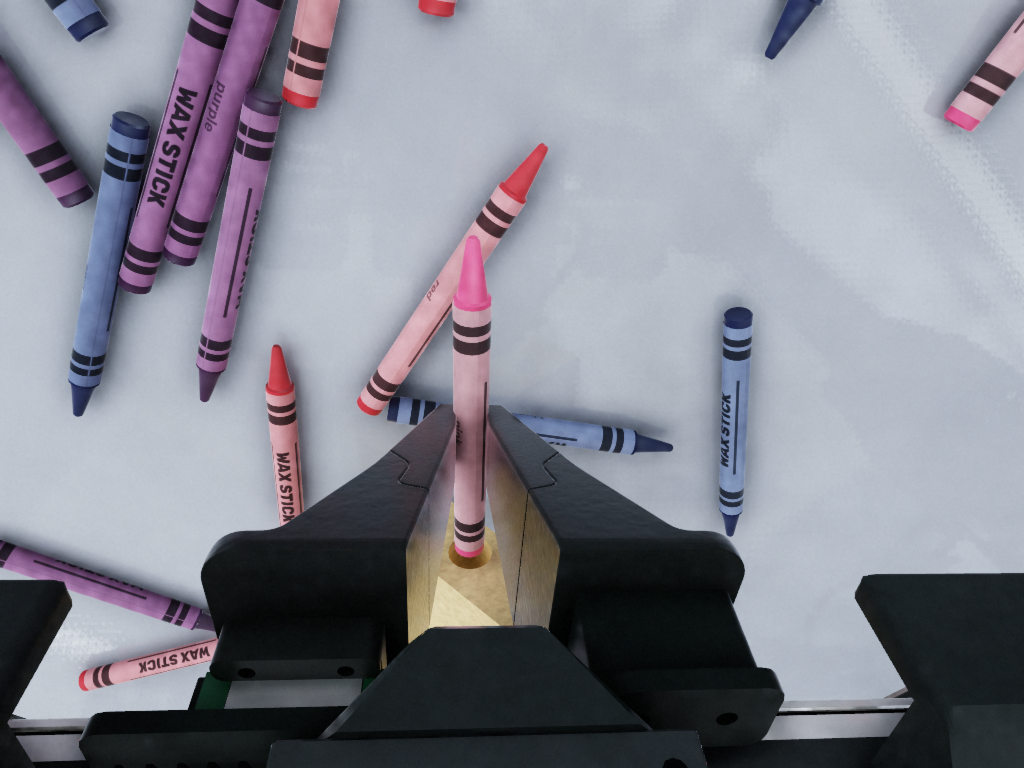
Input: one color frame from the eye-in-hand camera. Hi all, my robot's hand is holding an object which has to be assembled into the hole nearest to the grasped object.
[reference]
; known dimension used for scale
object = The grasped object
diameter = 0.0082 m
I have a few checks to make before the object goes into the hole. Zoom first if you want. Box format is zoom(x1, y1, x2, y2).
zoom(390, 430, 550, 590)
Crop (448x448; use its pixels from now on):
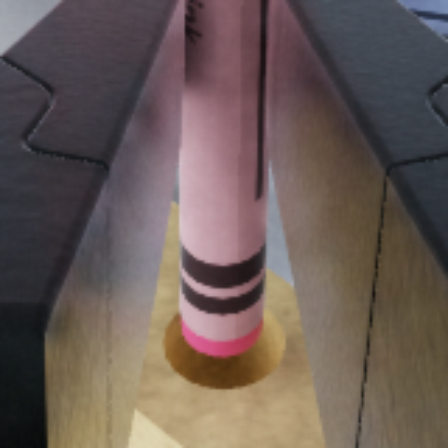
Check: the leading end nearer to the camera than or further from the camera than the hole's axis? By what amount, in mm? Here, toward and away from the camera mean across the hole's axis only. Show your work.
Leading end at [222, 327], hole at [224, 341]
Gap along the axis ≈ 7.1 mm
Pushed straight in, it lands at [221, 376]
Its miss has a component of 34.4 px nearer to the camera
Scale that way ≈ 7.5 px/mm
Offset = 34.4 / 7.5 = 4.6 mm
Answer: nearer, 4.6 mm
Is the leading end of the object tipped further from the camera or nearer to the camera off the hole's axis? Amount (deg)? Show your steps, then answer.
Leading end at [222, 327]
30 mm back along its center line: [224, 109]
If it were straight, that would be at [227, 96]
The difference has a component of 12.5 px nearer to the camera
At about 7.27 px/mm, that's 12.5 / 7.27 = 1.7 mm
Its tail end leans asin(1.7 / 30) = 3° that way, so its leading end points further from the camera
Answer: further, 3°
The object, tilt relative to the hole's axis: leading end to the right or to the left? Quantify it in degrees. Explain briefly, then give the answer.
Leading end at [222, 327]
30 mm back along its center line: [224, 109]
If it were straight, that would be at [227, 96]
The difference has a component of 2.2 px to the left
At about 11.09 px/mm, that's 2.2 / 11.09 = 0.2 mm
Its tail end leans asin(0.2 / 30) = 0° that way
Answer: 0°
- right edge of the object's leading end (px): [262, 327]
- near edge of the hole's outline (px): [223, 389]
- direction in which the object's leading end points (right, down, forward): [-0.05, 0.80, 0.60]
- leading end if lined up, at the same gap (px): [225, 293]
